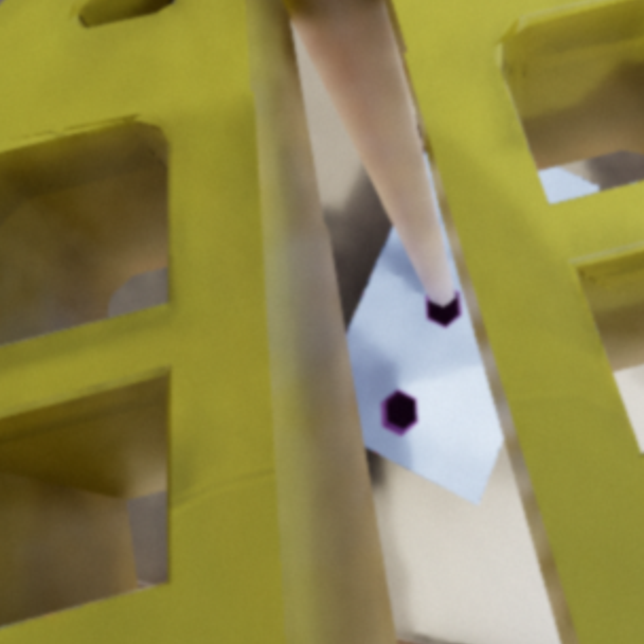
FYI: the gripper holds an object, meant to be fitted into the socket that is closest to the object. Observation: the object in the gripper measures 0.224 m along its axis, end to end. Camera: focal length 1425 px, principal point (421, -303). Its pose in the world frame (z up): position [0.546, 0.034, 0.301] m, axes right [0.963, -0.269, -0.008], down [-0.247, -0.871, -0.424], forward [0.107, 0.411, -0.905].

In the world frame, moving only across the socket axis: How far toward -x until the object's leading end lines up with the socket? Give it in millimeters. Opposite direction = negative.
0.3
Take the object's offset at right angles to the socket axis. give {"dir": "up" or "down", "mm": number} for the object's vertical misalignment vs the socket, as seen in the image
{"dir": "up", "mm": 2.1}
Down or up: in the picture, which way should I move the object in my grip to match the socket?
down
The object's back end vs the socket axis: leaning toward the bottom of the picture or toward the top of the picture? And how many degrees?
Up, 4 degrees
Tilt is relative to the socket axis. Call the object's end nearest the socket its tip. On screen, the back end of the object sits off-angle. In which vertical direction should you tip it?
Down
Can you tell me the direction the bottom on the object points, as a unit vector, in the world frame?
[0.03, -0.08, -1.00]
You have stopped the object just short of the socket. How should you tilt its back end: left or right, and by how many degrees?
Right, 3°
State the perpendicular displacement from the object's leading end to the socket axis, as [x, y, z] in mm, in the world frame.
[-0.3, -2.1, 0.0]
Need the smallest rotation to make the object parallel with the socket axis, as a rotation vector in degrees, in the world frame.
[4, 1, 0]
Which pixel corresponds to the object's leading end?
(442, 292)
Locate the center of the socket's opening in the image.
(443, 305)
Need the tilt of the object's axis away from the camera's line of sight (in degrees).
7 degrees
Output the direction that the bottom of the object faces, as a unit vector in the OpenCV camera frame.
[0.05, 0.48, 0.87]
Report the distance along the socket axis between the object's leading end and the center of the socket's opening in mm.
Can't tell exactly from nearly end-on: about 0 to 7 mm. A look from the side would help.
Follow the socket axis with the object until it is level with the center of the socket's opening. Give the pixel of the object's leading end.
(442, 292)
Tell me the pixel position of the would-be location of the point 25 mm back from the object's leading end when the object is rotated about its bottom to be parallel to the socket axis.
(442, 284)
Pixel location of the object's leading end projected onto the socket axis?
(443, 305)
